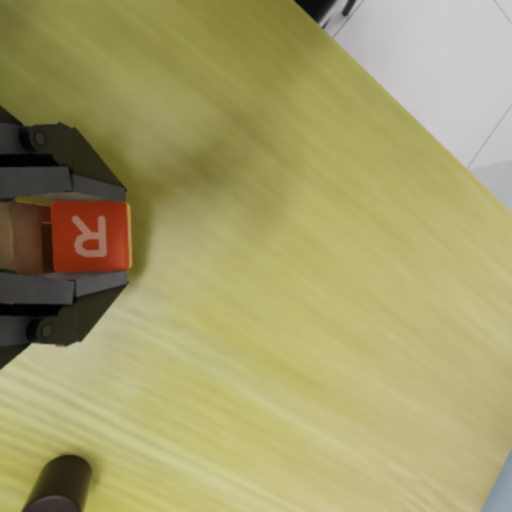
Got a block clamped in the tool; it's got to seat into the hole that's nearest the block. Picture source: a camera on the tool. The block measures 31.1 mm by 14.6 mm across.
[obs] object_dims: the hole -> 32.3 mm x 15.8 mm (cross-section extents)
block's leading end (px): (56, 236)
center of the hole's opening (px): (52, 258)
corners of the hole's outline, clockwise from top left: (40, 221), (60, 222), (63, 290), (44, 296)
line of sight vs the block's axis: 73°
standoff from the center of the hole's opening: 2.9 mm
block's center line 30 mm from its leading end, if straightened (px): (123, 236)
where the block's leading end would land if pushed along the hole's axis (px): (49, 236)

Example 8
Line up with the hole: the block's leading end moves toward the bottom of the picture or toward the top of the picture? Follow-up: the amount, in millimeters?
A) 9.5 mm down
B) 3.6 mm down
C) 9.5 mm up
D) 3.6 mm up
A

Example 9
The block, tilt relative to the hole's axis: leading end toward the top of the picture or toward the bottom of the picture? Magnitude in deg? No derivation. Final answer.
down, 1°

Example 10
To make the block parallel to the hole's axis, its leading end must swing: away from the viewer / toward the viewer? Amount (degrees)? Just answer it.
away, 12°

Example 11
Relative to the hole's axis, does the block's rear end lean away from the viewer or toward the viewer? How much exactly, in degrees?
away, 12°

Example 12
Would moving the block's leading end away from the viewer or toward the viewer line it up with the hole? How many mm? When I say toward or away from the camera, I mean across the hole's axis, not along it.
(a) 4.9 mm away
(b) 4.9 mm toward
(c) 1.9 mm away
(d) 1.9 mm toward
c
